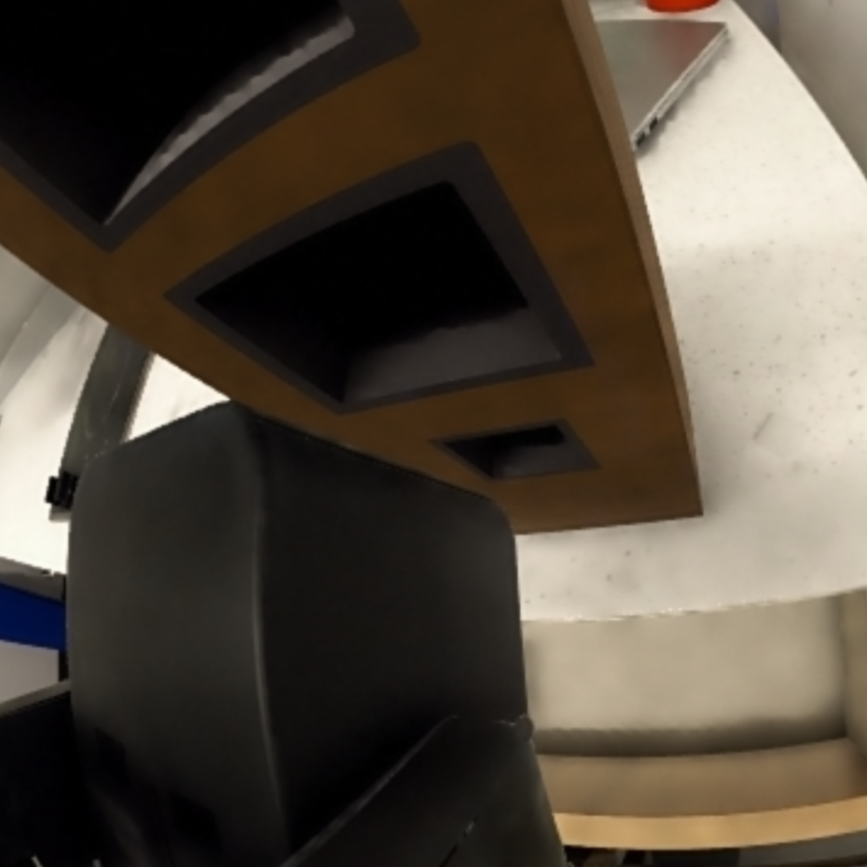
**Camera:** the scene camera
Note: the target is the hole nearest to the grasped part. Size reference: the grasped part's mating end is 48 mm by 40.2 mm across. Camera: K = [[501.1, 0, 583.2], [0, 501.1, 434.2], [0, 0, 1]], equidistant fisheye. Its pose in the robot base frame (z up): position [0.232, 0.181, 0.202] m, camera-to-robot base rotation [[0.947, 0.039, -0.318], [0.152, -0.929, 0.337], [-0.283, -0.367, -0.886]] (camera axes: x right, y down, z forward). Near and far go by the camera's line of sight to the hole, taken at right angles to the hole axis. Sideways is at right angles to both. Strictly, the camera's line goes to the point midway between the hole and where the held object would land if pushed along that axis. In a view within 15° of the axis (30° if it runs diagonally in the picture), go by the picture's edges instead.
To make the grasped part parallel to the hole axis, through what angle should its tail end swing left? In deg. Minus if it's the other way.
5
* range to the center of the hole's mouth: 8.1 cm
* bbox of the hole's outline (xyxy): [192, 177, 563, 405]
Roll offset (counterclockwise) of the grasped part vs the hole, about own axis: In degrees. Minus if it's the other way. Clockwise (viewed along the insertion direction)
1
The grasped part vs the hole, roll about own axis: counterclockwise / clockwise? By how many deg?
1° counterclockwise
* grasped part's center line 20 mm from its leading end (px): (276, 637)
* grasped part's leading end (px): (278, 473)
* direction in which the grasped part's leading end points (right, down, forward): [-0.08, -0.95, 0.30]
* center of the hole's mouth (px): (375, 325)
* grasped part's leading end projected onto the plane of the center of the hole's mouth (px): (320, 294)
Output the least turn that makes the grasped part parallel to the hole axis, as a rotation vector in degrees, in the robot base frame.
[-6, -1, -1]
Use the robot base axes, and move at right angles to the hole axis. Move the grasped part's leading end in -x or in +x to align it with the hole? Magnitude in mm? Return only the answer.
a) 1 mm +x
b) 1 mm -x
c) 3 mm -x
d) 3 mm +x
d
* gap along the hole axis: 27 mm
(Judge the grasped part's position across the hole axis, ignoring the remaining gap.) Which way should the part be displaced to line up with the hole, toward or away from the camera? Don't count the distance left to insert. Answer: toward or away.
away
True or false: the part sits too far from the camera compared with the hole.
False
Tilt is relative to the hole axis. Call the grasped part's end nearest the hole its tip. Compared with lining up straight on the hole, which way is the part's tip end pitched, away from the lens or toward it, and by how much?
Toward the lens, 4°
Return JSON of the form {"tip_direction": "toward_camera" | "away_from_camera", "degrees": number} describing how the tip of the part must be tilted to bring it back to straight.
{"tip_direction": "away_from_camera", "degrees": 4}
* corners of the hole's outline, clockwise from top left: (192, 299), (450, 177), (563, 359), (342, 405)
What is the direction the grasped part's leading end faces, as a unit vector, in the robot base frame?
[-0.20, 0.97, 0.11]
